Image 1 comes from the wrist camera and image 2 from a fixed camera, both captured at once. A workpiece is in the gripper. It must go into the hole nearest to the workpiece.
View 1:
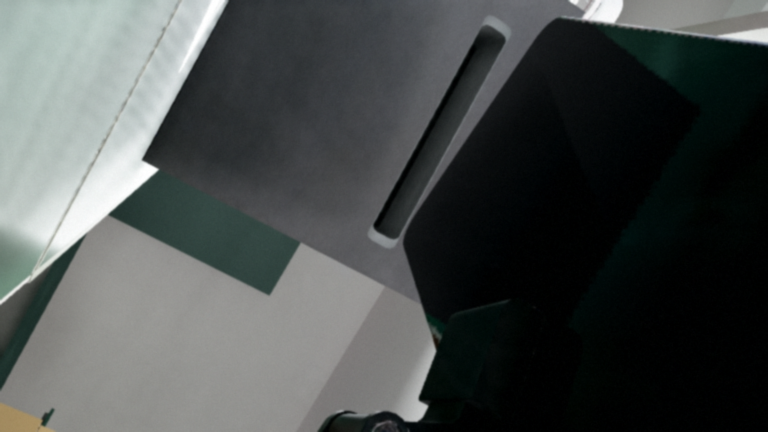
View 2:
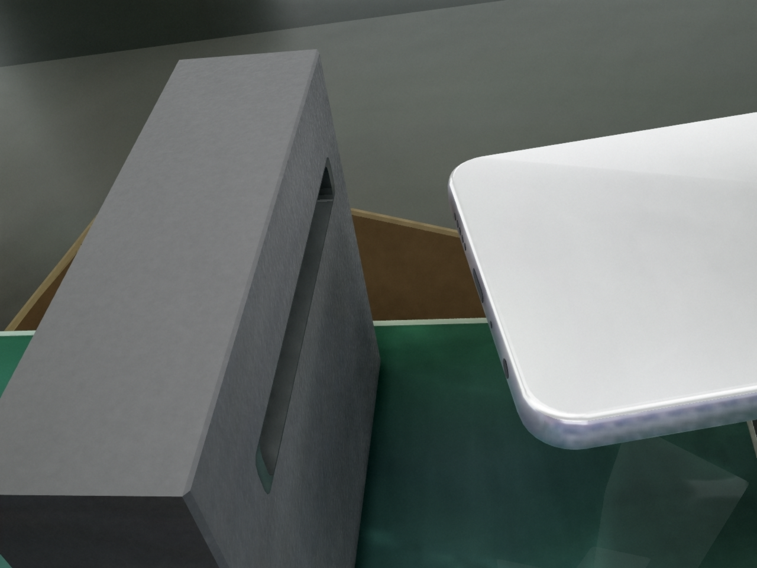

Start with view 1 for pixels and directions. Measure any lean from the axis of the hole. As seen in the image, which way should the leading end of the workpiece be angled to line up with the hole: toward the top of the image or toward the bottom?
bottom

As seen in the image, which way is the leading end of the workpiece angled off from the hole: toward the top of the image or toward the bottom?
top

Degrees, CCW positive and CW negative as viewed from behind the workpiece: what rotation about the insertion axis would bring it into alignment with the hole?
2°

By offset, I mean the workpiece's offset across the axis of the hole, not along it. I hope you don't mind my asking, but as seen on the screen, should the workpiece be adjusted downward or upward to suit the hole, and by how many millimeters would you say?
Upward, 0.6 mm

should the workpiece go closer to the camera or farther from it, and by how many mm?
closer to the camera, 2.0 mm

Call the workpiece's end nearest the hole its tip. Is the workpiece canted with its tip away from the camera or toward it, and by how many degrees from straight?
Tip away from the camera, 8°

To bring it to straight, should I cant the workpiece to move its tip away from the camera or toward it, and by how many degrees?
Tip toward the camera, 8°
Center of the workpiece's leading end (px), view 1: (483, 137)
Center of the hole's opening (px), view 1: (439, 132)
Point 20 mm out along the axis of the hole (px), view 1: (459, 133)
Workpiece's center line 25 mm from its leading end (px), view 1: (504, 157)
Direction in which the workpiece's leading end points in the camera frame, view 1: [-0.09, -0.31, 0.95]
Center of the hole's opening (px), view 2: (303, 298)
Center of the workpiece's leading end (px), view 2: (477, 286)
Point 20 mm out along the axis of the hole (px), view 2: (402, 295)
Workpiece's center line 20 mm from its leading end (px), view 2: (580, 269)
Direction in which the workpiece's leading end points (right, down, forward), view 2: [-0.99, 0.16, -0.03]
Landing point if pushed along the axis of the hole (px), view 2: (300, 292)
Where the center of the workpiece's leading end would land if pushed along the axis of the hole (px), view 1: (445, 134)
